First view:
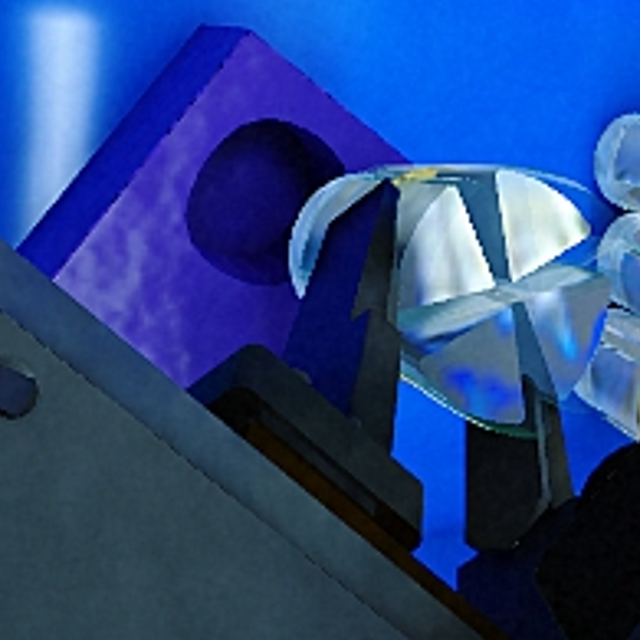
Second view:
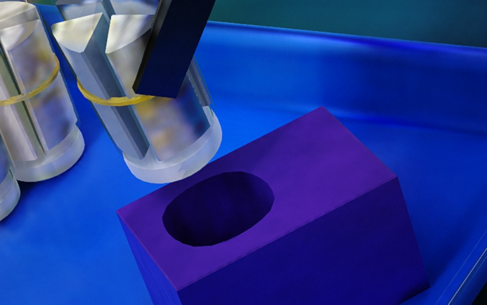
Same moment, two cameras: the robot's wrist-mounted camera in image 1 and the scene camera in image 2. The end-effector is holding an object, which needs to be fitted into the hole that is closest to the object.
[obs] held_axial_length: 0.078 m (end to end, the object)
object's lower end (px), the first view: [359, 249]
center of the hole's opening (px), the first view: [270, 202]
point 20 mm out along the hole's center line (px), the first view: [296, 219]
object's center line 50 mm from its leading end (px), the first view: [458, 278]
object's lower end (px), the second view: [175, 149]
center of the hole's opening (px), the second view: [218, 208]
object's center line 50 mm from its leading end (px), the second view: [126, 48]
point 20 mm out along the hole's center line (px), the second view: [202, 164]
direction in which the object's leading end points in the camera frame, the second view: [0.32, 0.69, 0.65]
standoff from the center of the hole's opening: 18.7 mm
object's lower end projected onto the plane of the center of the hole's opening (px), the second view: [190, 189]
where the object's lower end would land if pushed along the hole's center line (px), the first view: [331, 231]
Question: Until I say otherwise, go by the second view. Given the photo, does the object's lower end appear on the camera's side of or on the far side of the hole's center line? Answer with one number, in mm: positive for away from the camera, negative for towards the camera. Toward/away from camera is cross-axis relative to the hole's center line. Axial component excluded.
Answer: 17.5
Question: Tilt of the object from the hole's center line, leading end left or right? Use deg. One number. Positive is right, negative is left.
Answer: 4
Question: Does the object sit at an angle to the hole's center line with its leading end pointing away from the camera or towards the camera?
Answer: away
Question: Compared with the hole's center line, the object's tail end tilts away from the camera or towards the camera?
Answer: towards
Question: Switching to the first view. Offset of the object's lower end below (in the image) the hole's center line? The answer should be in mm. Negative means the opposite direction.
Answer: 9.3
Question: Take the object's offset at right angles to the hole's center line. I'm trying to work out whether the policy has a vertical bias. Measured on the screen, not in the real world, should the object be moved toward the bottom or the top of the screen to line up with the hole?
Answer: Top
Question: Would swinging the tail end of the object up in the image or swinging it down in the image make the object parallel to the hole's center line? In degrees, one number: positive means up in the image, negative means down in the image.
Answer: -8
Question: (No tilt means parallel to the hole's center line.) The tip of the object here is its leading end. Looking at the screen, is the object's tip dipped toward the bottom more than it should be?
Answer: Yes
